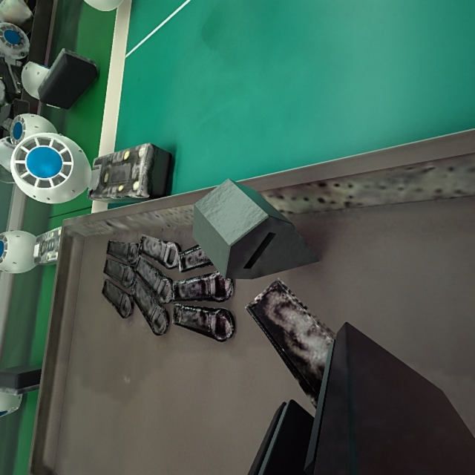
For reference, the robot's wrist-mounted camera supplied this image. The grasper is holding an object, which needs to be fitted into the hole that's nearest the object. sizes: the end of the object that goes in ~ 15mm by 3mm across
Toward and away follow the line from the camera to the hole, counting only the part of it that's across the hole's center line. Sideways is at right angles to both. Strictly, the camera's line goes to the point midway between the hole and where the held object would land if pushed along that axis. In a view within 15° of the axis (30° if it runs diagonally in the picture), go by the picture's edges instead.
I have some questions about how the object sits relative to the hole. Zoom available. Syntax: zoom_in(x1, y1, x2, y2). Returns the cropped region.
zoom_in(170, 170, 400, 400)
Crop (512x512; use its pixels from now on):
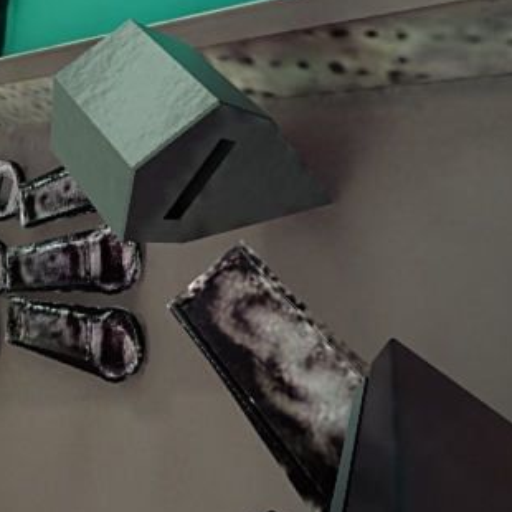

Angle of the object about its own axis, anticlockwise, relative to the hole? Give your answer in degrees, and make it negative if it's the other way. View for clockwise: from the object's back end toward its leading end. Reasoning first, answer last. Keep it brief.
Across its leading end, its midline runs from (168, 307) to (243, 240)
Matched to the hole, that would run from (179, 309) to (235, 236)
So it's rolled about 25° clockwise
=> -25
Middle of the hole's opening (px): (199, 180)
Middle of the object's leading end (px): (206, 273)
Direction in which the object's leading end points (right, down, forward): [-0.56, -0.60, 0.57]
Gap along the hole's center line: 12.7 mm
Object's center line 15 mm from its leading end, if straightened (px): (274, 355)
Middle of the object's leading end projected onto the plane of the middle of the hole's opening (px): (157, 215)
